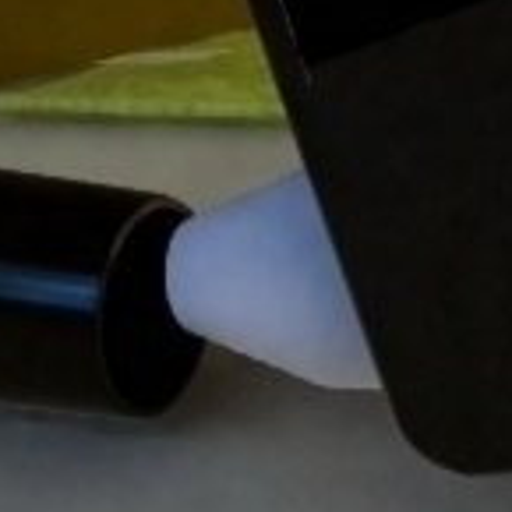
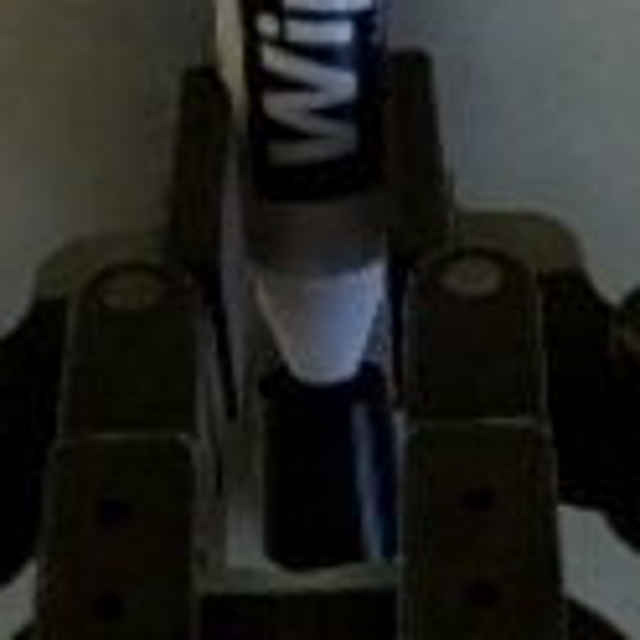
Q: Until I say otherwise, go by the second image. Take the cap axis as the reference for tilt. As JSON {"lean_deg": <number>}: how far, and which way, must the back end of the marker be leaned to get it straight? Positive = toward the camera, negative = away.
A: {"lean_deg": -7}

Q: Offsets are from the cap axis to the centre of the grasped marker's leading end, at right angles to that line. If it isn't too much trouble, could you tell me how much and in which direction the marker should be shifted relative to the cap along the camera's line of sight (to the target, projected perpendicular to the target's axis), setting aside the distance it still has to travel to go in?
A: 3.2 mm away from the camera

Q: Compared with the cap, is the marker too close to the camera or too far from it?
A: Too close
